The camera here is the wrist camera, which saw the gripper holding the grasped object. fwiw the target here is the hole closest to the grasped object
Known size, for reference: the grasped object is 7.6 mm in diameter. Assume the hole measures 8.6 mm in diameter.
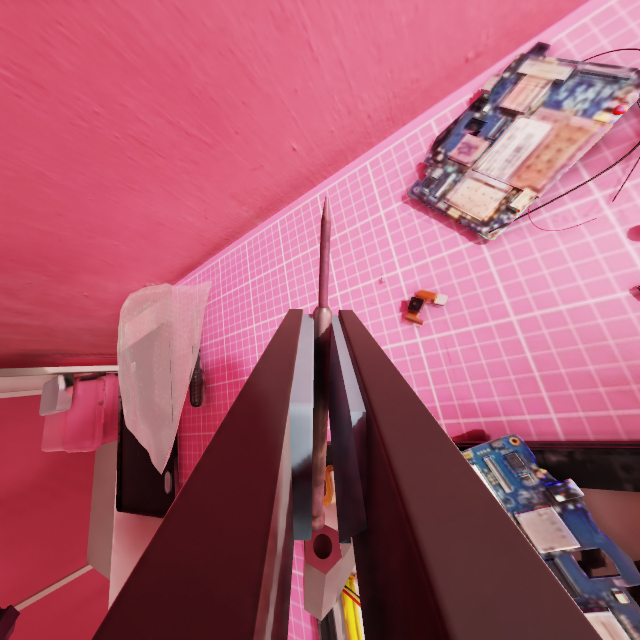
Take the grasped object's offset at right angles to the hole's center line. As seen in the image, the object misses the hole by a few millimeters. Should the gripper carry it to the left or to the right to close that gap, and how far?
To the right, 3.9 mm
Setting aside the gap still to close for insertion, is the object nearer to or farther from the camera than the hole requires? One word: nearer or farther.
nearer
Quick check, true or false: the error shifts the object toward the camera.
True
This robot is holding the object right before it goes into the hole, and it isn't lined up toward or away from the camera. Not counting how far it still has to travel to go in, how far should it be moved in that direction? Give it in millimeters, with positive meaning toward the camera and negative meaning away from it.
-5.3 mm
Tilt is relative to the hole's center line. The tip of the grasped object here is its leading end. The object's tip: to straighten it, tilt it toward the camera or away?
Away, by 4°.
